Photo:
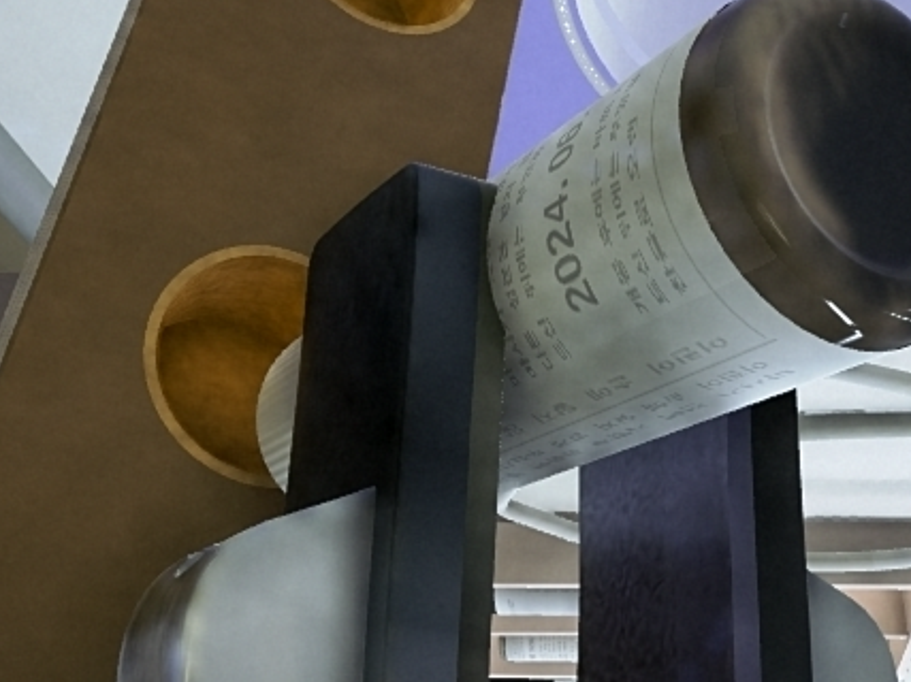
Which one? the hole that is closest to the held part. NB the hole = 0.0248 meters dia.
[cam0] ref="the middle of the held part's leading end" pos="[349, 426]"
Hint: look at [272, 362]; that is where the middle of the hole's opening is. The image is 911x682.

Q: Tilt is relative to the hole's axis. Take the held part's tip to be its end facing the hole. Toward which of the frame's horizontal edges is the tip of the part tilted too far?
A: Toward the top edge
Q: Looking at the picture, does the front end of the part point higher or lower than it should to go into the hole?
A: higher
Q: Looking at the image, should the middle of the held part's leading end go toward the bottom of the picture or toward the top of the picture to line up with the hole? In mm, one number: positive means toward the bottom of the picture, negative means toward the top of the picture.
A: -7.1
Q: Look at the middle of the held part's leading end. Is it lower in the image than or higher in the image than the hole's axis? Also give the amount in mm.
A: lower, 7.1 mm
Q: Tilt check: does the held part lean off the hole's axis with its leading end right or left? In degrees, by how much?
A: left, 2°
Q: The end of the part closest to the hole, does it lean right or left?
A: It leans left.
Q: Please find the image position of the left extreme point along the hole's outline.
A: [156, 339]
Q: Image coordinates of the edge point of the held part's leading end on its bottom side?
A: [339, 526]
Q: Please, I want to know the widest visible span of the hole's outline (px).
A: 234 px
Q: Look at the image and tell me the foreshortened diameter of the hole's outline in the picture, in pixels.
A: 210 px
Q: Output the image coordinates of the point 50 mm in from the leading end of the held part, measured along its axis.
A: [617, 281]
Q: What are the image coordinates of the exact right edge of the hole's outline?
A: [380, 383]
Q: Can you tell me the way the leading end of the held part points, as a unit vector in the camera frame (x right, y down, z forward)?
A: [-0.52, 0.33, 0.79]
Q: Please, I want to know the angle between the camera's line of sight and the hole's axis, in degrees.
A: 27°
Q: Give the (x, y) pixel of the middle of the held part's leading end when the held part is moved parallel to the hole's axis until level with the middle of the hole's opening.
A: [334, 437]
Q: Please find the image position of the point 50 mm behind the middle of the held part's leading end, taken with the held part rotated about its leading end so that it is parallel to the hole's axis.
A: [600, 234]
